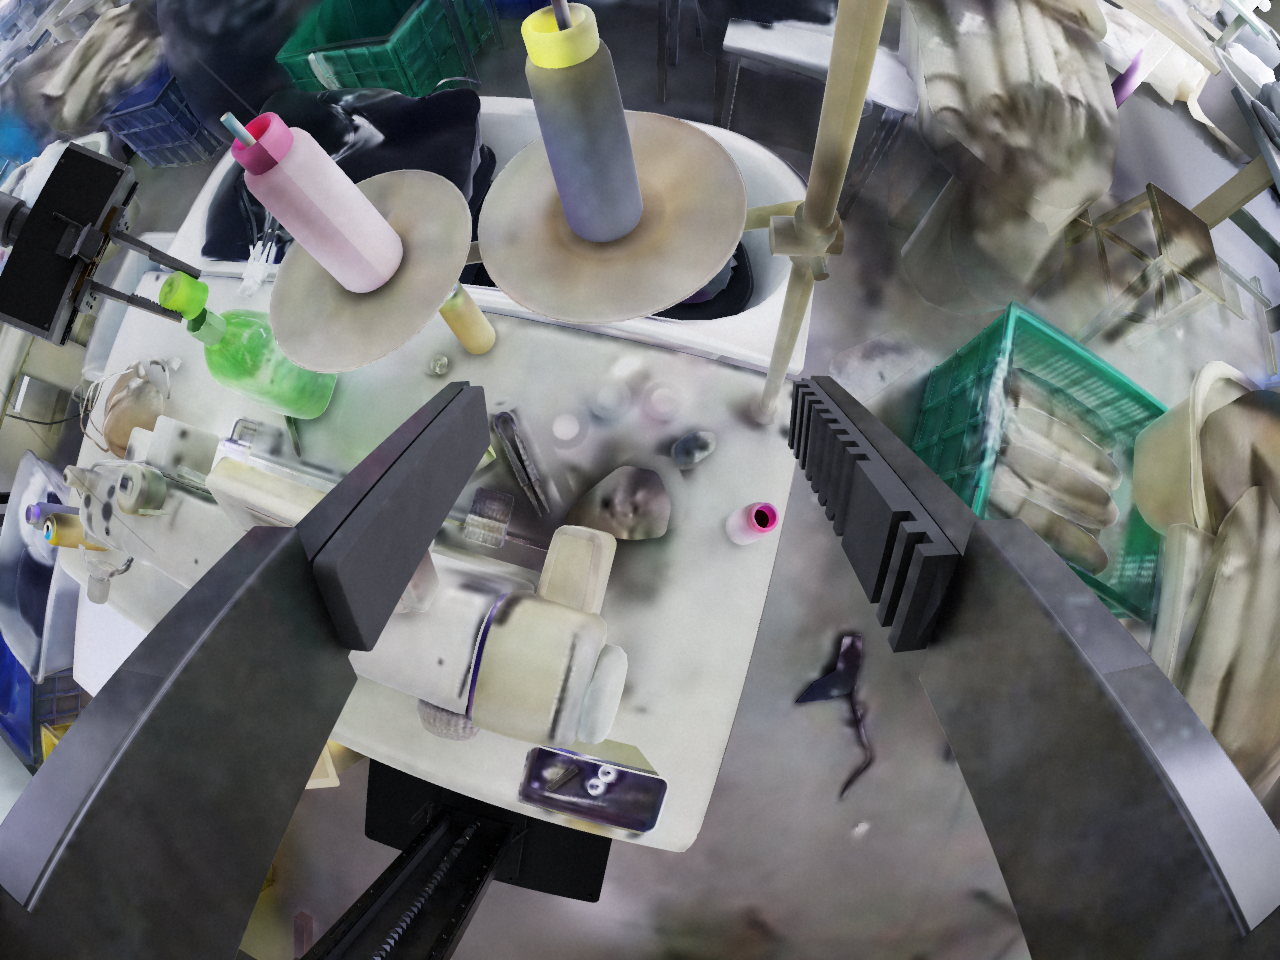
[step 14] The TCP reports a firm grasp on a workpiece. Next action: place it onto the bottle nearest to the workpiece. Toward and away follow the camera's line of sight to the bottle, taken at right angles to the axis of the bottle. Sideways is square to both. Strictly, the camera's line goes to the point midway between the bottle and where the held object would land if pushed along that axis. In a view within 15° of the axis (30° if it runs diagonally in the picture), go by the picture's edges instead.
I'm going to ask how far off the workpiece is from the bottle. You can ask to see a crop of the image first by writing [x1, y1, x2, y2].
[170, 250, 270, 350]
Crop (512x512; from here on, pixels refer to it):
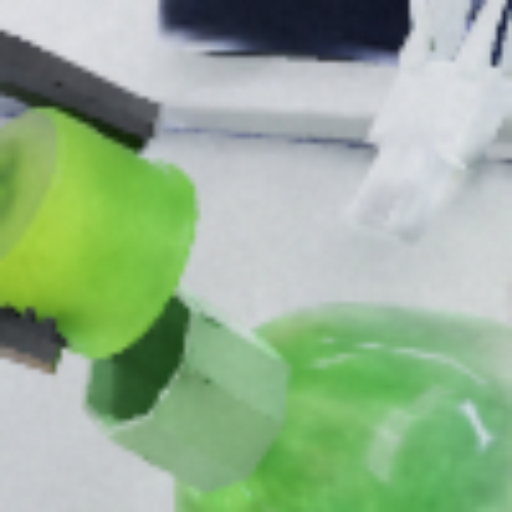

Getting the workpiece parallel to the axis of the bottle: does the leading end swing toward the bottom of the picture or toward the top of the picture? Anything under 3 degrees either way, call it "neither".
neither
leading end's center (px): (129, 262)
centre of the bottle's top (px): (137, 356)
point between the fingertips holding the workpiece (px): (101, 238)
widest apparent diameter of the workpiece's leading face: 213 px
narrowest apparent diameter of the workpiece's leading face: 107 px
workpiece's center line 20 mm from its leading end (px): (57, 216)
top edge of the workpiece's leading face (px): (183, 169)
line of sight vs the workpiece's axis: 55.2 degrees
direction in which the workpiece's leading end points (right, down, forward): [0.04, 0.16, 0.99]
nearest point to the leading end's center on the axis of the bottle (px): (86, 325)
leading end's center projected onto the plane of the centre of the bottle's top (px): (179, 295)
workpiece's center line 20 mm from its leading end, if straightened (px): (59, 216)
